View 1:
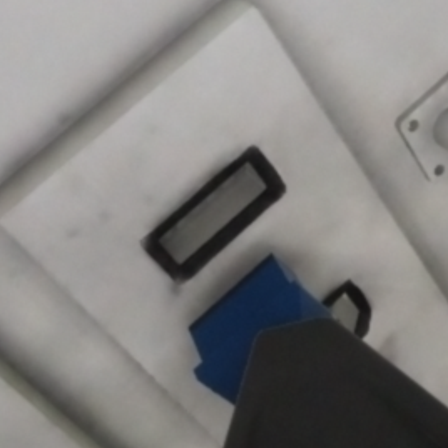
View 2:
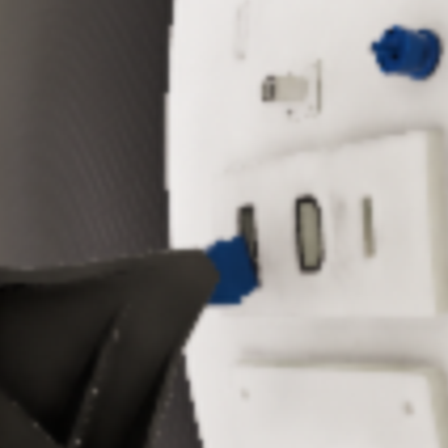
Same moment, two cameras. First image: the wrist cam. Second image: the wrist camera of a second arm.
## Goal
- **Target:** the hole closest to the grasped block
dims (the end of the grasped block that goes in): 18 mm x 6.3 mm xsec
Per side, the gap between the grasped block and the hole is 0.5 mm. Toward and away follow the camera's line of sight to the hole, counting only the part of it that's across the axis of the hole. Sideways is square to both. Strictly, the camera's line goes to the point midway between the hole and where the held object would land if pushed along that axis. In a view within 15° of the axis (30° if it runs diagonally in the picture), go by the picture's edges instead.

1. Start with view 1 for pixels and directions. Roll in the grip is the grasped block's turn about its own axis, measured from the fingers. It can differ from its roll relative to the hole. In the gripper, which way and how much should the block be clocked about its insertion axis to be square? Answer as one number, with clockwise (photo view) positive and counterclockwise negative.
8°
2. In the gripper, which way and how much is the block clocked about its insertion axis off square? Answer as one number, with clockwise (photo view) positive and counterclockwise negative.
-8°
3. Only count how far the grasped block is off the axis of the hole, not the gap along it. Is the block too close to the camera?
No.
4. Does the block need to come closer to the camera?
Yes.
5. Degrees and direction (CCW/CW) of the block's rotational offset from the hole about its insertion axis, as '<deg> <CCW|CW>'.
9 CCW
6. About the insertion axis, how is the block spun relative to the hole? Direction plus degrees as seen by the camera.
CCW 9°
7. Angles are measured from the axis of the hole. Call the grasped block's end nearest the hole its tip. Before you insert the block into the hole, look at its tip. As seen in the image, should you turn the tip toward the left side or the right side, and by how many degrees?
The left side, 10 degrees
